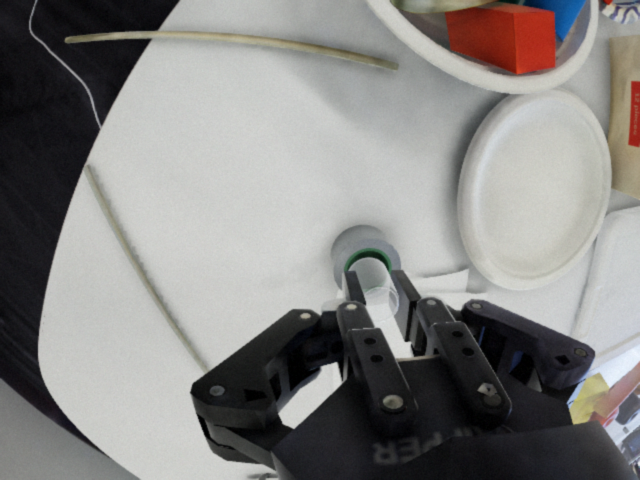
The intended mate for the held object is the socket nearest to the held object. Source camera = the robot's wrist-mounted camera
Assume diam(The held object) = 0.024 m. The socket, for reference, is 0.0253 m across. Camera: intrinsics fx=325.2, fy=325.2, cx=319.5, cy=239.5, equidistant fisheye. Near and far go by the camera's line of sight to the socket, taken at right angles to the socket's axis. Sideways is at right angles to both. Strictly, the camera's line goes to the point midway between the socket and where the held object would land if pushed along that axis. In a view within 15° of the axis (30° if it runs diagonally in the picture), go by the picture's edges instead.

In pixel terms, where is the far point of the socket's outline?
[374, 287]

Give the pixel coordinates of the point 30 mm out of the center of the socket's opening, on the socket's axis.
[378, 296]

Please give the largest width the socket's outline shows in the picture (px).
43 px

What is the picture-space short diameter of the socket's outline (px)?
37 px

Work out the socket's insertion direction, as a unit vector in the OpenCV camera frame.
[-0.05, -0.36, 0.93]

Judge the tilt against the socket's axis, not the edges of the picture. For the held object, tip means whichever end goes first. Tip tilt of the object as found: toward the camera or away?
As found, the tip is tilted 5° away from the camera.

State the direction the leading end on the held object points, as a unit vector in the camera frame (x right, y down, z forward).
[-0.03, -0.29, 0.96]

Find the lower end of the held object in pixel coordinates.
[367, 277]

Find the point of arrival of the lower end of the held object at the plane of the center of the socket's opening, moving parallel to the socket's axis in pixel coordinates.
[365, 271]

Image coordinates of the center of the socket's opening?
[368, 270]

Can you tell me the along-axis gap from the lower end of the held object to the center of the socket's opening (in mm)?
7.3 mm

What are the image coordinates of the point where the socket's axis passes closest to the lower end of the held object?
[370, 276]

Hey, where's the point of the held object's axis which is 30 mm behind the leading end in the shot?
[377, 301]

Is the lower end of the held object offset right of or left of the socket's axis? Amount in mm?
Left, 1.8 mm

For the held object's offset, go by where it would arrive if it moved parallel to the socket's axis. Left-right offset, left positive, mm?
1.8 mm
